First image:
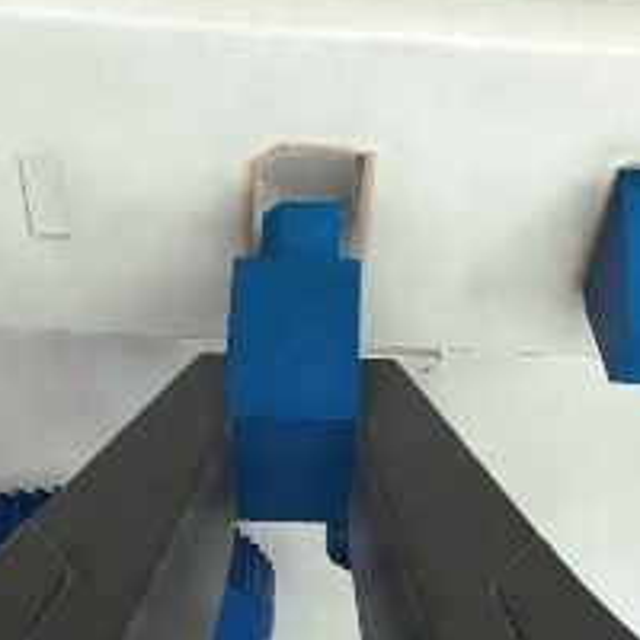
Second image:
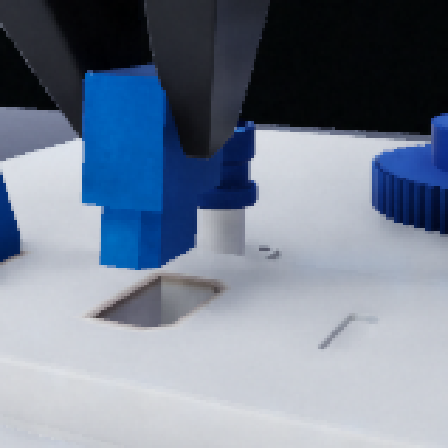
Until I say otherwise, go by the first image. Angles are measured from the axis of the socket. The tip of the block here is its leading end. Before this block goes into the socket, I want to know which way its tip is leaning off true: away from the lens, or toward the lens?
Toward the lens

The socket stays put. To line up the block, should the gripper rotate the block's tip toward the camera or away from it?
Rotate the tip 2° away from the camera.

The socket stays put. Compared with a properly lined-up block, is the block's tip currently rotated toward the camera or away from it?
The tip is rotated 2° toward the camera.

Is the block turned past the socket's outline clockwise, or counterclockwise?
counterclockwise

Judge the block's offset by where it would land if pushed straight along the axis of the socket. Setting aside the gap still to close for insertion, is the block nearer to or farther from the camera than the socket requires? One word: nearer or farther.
nearer
